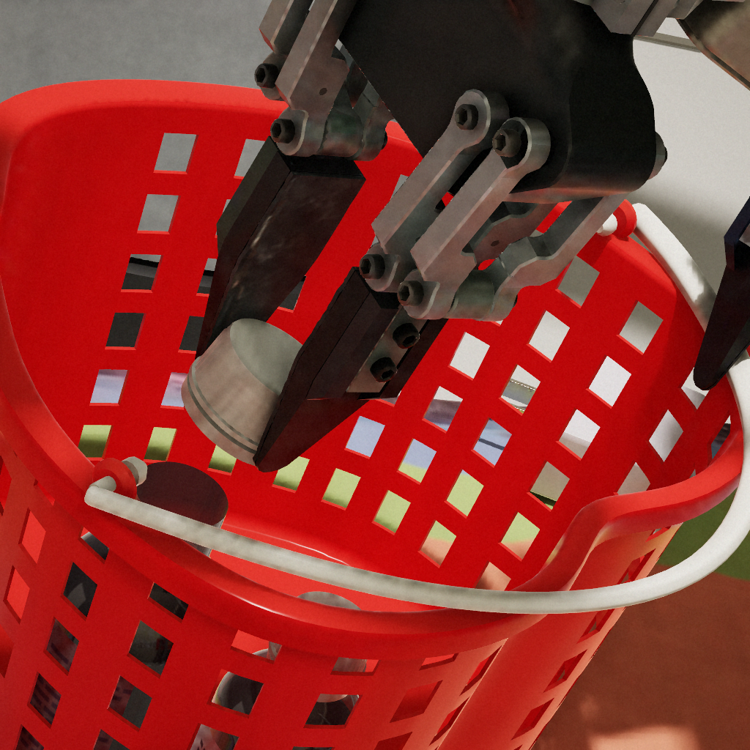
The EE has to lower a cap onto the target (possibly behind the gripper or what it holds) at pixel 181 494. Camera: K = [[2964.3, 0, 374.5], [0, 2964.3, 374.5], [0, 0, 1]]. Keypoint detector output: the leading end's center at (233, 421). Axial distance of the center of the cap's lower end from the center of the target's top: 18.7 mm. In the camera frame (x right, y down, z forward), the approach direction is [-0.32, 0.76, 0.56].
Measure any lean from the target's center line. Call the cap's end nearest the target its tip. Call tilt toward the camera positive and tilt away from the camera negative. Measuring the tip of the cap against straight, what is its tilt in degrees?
+7°
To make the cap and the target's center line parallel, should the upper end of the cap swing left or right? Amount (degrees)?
Left, 16°
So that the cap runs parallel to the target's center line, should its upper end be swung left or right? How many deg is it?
Left, 16°
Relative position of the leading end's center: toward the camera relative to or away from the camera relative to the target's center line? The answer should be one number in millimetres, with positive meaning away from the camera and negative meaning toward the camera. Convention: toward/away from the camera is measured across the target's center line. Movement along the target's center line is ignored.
7.0
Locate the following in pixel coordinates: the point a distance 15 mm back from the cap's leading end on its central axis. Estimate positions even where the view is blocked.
(272, 374)
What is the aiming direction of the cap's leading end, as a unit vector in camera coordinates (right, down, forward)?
[-0.58, 0.69, 0.43]
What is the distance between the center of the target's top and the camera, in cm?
66.3 cm
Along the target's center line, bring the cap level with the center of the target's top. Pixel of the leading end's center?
(209, 484)
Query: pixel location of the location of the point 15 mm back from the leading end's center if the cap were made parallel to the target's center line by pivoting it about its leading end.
(253, 370)
